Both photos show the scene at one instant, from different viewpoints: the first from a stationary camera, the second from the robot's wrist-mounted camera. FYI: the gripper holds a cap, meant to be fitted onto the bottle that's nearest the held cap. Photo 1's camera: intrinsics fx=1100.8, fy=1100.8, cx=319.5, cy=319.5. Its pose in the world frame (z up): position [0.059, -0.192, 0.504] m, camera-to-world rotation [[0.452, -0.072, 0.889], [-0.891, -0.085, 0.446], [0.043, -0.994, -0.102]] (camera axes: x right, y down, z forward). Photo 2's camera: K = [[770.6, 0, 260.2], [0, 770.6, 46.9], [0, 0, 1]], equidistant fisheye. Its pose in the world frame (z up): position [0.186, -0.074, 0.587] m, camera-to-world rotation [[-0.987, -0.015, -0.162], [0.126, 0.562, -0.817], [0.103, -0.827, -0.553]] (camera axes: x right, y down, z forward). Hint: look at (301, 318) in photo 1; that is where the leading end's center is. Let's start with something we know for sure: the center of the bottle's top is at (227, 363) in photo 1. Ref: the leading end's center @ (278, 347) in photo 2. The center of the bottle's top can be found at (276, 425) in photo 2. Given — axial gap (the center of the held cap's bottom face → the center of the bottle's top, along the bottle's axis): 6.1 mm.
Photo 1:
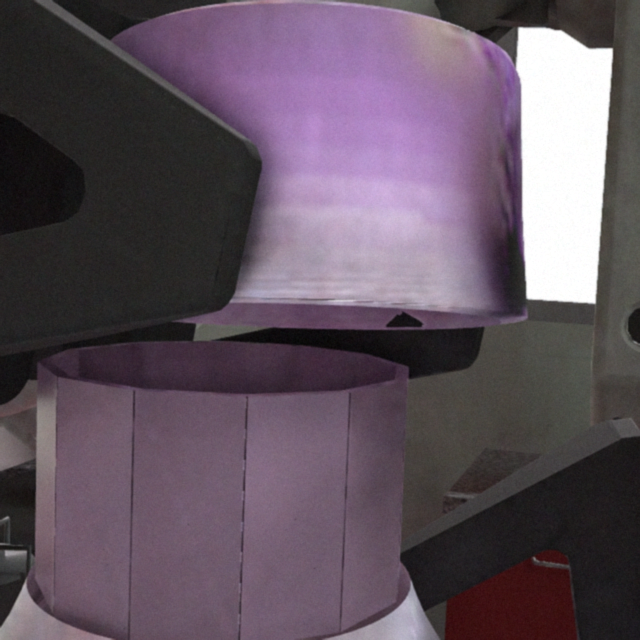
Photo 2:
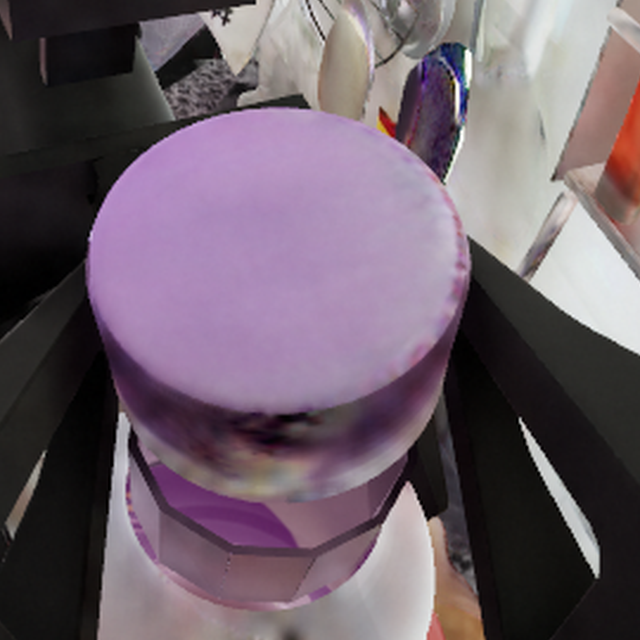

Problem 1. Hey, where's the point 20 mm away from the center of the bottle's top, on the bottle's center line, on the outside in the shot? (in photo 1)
(233, 188)
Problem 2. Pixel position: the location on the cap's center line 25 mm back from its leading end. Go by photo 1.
(308, 94)
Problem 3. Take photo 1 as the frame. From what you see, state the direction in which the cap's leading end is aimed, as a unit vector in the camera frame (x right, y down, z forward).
[-0.03, 1.00, -0.06]
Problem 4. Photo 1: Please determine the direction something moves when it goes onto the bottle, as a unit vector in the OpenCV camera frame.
[-0.04, 0.99, 0.10]
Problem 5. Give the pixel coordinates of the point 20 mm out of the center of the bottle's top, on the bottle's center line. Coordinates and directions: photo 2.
(295, 351)
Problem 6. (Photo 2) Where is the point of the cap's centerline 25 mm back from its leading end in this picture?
(277, 250)
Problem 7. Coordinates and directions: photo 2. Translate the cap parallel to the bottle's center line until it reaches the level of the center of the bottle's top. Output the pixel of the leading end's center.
(274, 369)
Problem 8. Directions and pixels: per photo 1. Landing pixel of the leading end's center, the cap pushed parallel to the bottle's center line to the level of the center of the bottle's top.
(299, 373)
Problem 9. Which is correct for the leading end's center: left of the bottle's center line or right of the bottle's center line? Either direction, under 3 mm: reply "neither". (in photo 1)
Right
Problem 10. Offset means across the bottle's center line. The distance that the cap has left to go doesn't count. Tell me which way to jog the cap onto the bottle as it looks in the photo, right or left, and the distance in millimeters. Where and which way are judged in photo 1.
Left, 8 millimeters
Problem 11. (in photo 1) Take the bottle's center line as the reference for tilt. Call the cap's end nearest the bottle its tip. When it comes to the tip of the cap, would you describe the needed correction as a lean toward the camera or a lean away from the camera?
Away
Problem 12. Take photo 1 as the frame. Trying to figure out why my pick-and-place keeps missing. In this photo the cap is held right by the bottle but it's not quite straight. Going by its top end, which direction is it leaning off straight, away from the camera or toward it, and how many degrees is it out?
Away from the camera, 9°
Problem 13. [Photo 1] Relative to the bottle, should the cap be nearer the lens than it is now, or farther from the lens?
Farther
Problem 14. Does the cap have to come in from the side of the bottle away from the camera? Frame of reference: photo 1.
No
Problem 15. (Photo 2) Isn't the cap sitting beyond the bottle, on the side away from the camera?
Yes
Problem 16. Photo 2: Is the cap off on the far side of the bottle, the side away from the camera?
Yes
